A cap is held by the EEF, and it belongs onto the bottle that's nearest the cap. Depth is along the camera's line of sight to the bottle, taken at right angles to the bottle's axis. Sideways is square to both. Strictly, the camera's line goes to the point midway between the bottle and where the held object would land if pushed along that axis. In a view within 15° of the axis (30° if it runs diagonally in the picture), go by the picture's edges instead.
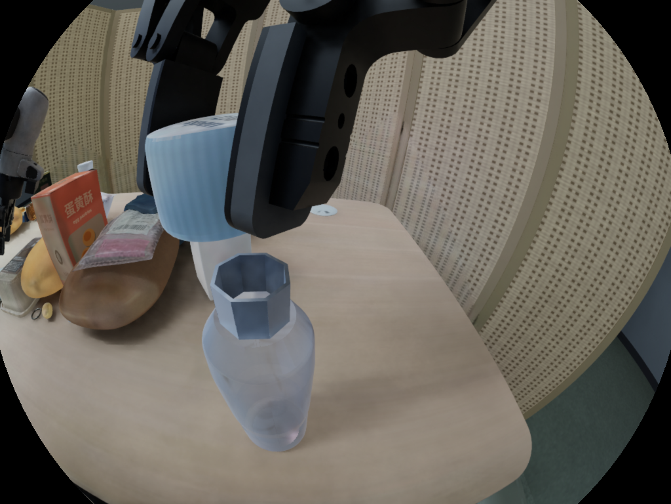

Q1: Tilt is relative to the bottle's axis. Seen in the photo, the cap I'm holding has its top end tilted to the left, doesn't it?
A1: Yes

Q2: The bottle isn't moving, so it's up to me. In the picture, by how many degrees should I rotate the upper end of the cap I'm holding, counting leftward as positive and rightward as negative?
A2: -5.1°

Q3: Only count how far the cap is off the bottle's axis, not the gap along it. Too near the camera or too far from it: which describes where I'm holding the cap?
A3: Too near the camera.

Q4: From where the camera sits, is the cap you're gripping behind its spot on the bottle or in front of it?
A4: In front

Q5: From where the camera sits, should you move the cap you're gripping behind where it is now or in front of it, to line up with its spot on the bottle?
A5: Behind

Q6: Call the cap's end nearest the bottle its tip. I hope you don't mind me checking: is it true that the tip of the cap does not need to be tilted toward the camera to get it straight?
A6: No

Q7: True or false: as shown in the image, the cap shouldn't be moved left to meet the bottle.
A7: True

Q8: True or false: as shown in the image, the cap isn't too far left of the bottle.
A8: False

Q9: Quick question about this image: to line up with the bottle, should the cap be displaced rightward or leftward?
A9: It should be displaced rightward.
